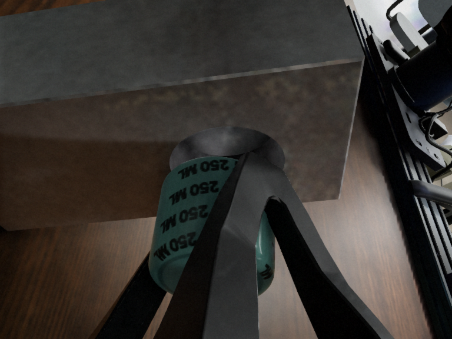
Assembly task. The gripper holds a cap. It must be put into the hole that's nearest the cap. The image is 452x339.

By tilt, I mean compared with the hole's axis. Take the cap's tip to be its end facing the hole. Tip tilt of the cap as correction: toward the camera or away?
As correction, the tip should be tilted 7° toward the camera.
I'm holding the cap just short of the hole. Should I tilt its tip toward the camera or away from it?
Toward the camera.
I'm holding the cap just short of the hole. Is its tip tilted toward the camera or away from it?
Away from the camera.
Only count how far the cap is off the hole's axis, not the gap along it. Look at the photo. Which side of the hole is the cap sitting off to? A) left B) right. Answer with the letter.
A
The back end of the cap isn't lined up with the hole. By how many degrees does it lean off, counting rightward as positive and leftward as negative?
-5°
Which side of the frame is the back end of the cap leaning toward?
Left
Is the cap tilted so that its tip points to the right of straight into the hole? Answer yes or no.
yes
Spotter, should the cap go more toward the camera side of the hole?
Yes
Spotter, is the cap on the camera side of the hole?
No
